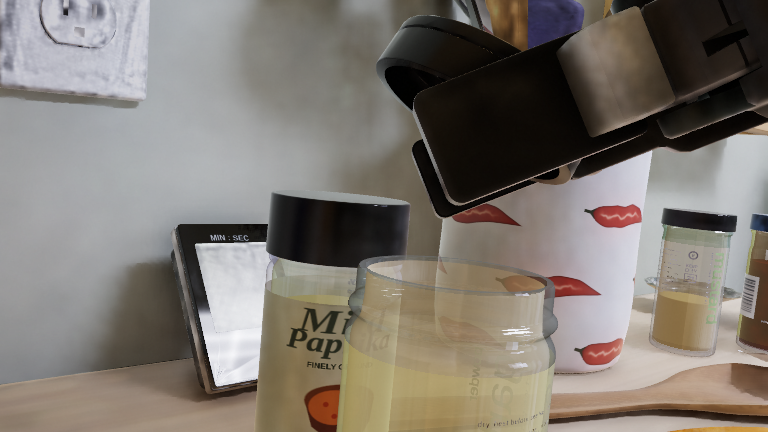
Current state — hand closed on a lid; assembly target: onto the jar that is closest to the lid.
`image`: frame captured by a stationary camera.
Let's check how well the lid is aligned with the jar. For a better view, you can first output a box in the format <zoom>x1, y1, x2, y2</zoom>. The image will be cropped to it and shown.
<zoom>310, 0, 670, 360</zoom>
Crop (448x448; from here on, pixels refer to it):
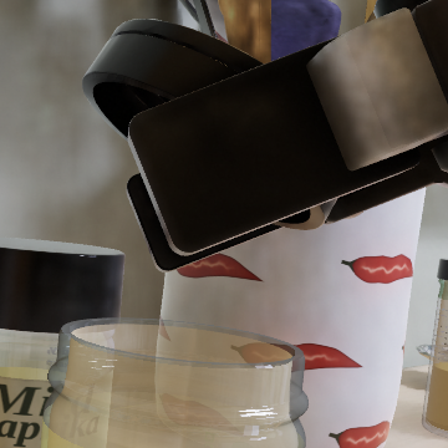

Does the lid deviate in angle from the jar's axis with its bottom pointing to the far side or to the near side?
Near side

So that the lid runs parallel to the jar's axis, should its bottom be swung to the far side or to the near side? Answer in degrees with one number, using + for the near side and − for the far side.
-12

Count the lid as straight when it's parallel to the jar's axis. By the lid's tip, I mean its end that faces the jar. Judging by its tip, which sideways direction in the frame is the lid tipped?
Left

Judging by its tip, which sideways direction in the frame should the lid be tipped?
Right

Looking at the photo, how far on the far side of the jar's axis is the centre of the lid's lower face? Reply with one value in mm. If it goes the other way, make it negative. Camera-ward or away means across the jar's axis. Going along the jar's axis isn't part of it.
-0.1

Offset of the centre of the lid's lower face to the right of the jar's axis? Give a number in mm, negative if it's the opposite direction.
-0.2

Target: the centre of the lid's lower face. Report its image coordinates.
(198, 156)

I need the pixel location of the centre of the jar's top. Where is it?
(180, 337)

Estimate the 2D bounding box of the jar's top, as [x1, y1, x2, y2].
[59, 316, 304, 365]

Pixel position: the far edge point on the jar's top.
(182, 320)

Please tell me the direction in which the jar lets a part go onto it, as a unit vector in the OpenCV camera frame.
[-0.09, 0.99, 0.09]

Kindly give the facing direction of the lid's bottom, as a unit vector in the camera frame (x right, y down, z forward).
[-0.53, 0.85, -0.06]

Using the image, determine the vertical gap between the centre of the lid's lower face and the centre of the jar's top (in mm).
33.3 mm

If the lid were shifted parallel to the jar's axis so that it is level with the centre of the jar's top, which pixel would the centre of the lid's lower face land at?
(179, 337)
